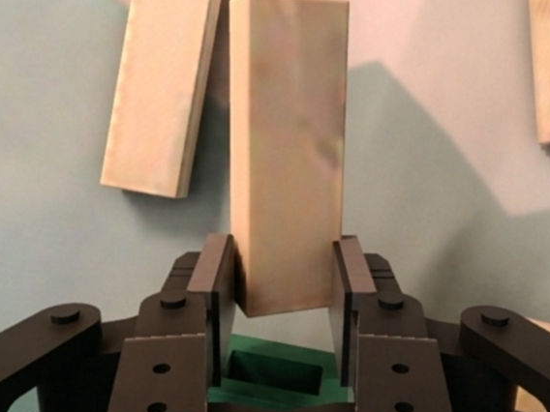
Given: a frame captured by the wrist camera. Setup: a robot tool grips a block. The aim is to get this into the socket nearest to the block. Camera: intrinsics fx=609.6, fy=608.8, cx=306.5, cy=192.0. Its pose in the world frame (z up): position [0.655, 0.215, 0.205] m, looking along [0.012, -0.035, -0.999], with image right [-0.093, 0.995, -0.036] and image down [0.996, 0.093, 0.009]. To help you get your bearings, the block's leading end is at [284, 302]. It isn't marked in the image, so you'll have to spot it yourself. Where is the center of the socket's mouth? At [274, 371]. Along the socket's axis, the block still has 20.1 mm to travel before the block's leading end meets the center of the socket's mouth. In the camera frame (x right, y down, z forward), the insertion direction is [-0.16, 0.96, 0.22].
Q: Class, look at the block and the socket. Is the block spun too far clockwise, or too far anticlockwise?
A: anticlockwise
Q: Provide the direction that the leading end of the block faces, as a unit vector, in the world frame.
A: [0.98, 0.06, -0.20]
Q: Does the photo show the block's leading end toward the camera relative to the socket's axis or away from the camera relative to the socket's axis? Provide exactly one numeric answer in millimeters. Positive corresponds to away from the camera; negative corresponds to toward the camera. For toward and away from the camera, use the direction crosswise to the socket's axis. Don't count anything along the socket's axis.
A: 0
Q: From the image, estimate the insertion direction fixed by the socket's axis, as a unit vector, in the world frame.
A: [0.98, -0.08, -0.21]
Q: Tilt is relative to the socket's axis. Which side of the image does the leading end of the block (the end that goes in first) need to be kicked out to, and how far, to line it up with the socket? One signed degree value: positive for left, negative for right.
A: 8°
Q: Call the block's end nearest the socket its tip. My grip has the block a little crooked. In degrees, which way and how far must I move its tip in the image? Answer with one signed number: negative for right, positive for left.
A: 8°
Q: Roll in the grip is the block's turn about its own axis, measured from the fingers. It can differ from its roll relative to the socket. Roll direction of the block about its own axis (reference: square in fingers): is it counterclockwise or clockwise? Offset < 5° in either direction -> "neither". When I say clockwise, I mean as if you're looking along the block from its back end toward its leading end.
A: Counterclockwise
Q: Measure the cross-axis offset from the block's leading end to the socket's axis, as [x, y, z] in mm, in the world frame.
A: [0.0, 0.4, -0.2]
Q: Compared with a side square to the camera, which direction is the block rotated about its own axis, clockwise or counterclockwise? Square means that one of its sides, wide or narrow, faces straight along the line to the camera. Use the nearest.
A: Counterclockwise
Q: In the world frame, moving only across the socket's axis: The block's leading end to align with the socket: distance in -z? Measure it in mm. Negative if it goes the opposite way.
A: 0
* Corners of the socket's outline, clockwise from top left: [232, 349], [323, 366], [320, 396], [220, 377]
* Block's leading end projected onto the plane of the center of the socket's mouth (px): [272, 371]
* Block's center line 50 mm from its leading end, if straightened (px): [317, 110]
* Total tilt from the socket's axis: 8°
